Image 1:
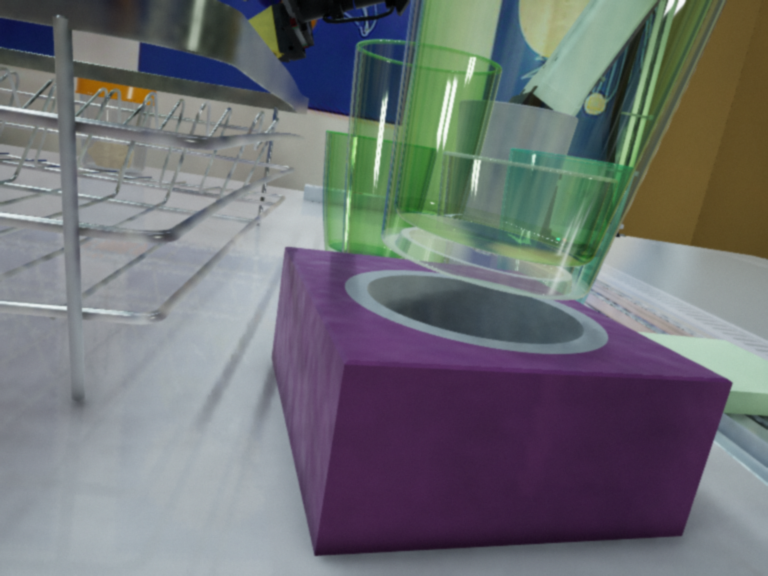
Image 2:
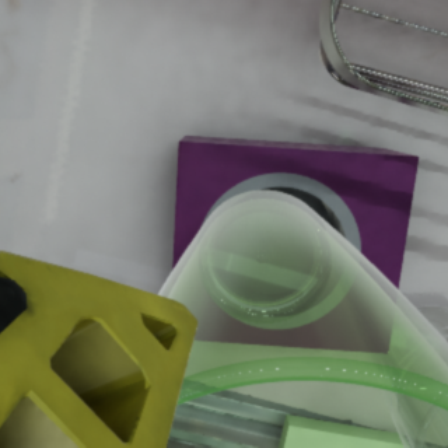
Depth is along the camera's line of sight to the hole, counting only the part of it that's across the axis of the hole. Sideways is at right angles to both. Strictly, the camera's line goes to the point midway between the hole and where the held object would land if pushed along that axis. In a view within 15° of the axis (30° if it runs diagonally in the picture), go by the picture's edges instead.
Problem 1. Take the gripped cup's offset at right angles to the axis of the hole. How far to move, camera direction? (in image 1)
10.6 mm away from the camera.

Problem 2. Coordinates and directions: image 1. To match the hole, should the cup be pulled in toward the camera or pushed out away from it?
Pushed out

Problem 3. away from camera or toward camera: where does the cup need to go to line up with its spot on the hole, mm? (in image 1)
away from camera, 10.6 mm

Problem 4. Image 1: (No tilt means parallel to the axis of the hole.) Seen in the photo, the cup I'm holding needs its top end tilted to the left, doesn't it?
Yes

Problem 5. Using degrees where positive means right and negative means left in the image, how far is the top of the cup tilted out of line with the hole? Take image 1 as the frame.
5°
